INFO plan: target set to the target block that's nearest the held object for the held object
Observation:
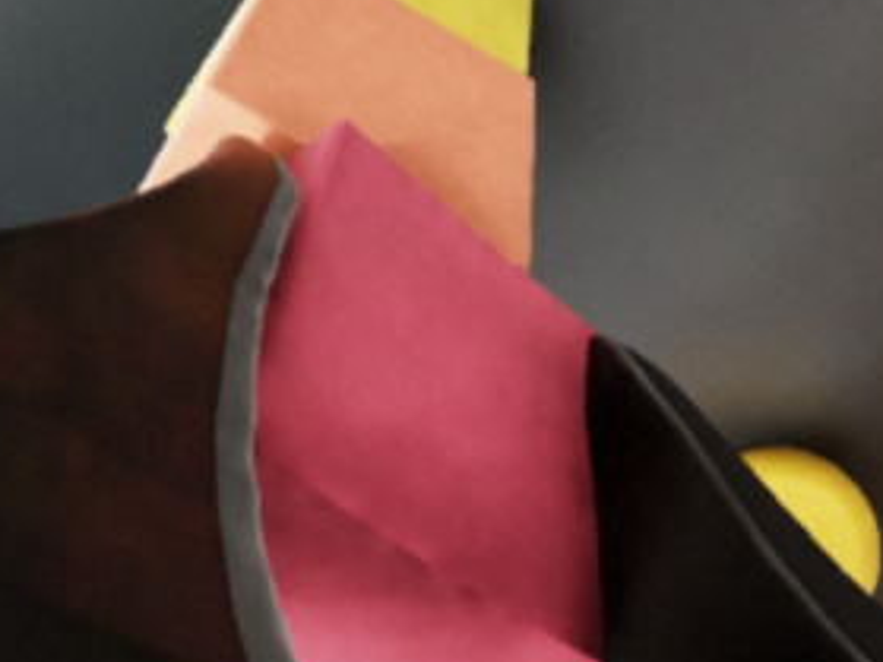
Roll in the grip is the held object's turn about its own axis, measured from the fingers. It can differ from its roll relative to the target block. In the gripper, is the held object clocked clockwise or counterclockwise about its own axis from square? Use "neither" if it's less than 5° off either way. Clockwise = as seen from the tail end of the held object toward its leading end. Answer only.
clockwise
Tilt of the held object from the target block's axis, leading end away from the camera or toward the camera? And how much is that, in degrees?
away, 1°
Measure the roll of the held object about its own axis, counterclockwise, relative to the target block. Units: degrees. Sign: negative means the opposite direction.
-13
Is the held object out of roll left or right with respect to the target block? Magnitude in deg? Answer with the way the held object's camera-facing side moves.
right, 13°
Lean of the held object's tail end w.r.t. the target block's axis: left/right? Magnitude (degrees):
0°
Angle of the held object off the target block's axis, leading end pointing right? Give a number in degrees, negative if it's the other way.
0
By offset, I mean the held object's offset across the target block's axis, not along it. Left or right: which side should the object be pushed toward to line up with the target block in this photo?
left
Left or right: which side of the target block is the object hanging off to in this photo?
right
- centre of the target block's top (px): [284, 296]
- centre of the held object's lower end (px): [363, 331]
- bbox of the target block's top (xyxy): [71, 81, 536, 455]
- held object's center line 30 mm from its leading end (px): [298, 593]
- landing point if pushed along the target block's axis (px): [367, 314]
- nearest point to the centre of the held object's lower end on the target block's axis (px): [278, 313]
